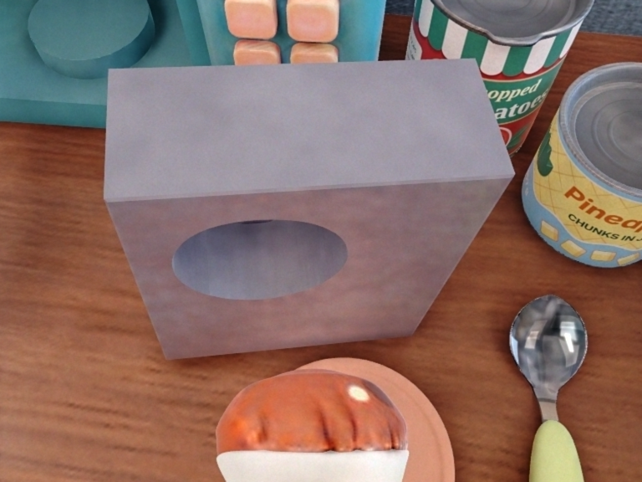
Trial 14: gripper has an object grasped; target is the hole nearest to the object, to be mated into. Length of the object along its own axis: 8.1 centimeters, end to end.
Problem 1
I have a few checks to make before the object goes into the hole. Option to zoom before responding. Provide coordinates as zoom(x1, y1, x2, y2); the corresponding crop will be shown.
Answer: zoom(120, 82, 520, 482)
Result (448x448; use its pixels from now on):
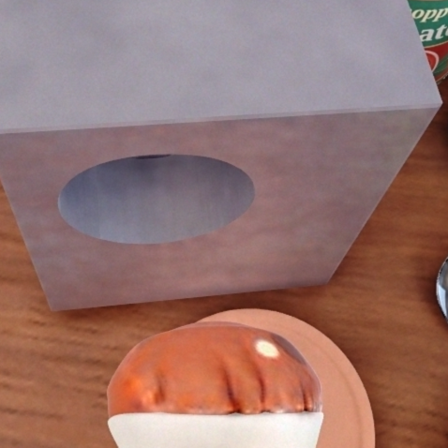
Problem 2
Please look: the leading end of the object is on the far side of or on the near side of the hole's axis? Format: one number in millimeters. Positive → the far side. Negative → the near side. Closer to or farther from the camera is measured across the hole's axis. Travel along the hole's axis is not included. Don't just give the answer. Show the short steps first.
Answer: Leading end at (211, 326), hole at (158, 203)
Gap along the axis ≈ 32.3 mm
Pushed straight in, it lands at (196, 207)
Its miss has a component of 8.6 px to the far side
Scale that way ≈ 1.71 px/mm
Offset = 8.6 / 1.71 = 5.0 mm
Answer: 5.0
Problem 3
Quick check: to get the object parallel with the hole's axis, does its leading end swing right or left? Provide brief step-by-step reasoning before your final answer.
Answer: Leading end at (211, 326)
20 mm back along its center line: (215, 413)
If it were straight, that would be at (222, 411)
The difference has a component of 7.0 px left
At about 4.38 px/mm, that's 7.0 / 4.38 = 1.6 mm
Its back end leans asin(1.6 / 20) = 5° that way, so its leading end points right
Answer: Left
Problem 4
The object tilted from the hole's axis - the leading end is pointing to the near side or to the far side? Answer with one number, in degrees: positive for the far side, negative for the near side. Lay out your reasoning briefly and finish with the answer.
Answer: Leading end at (211, 326)
20 mm back along its center line: (215, 413)
If it were straight, that would be at (222, 411)
The difference has a component of 0.5 px to the far side
At about 0.78 px/mm, that's 0.5 / 0.78 = 0.6 mm
Its back end leans asin(0.6 / 20) = 2° that way, so its leading end points to the near side
Answer: -2
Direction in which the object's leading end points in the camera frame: [-0.06, -0.89, 0.45]
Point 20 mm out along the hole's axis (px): (165, 276)
